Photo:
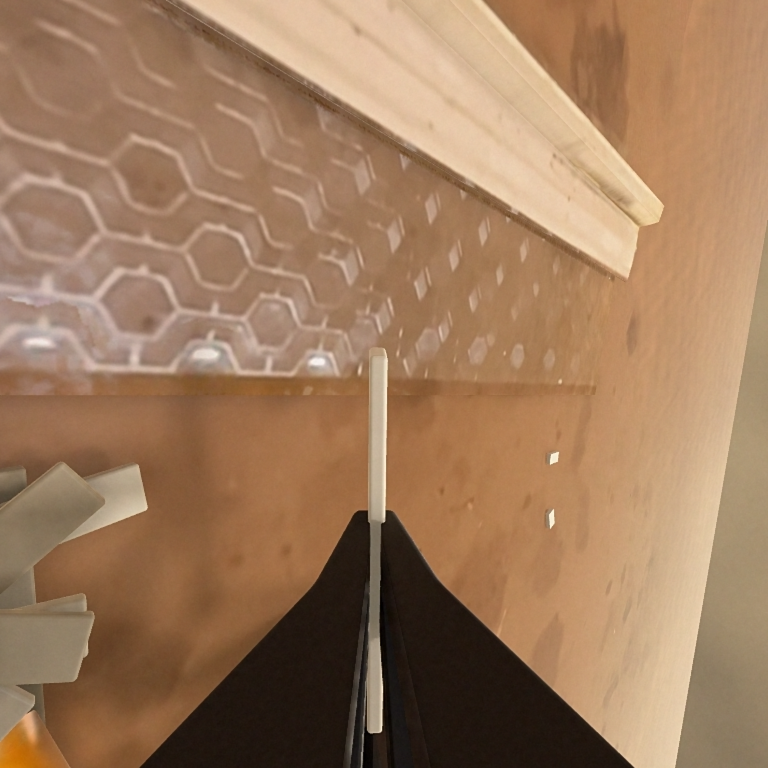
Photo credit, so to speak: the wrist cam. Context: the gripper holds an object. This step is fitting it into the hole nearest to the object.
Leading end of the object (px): (374, 712)
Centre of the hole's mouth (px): (366, 751)
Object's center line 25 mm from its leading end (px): (375, 620)
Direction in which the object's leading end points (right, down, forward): [-0.01, 0.98, 0.22]
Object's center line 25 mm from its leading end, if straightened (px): (376, 616)
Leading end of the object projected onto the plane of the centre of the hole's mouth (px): (373, 762)
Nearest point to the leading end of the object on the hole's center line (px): (367, 702)

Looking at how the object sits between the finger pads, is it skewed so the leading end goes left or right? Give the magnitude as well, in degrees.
0 degrees

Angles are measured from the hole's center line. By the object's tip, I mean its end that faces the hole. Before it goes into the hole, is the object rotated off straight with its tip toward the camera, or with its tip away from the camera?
It's rotated with its tip away from the camera.

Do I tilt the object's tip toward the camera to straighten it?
Yes.

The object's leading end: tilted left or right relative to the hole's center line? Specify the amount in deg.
0 degrees

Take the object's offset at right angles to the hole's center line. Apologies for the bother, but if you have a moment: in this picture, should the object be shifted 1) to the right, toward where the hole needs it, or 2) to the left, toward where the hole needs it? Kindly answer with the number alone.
2

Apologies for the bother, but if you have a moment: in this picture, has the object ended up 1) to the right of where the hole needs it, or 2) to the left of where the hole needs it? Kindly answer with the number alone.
1

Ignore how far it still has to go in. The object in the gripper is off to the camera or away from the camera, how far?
To the camera, 2.9 mm.

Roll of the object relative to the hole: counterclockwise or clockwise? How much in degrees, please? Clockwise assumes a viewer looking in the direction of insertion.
10 degrees clockwise
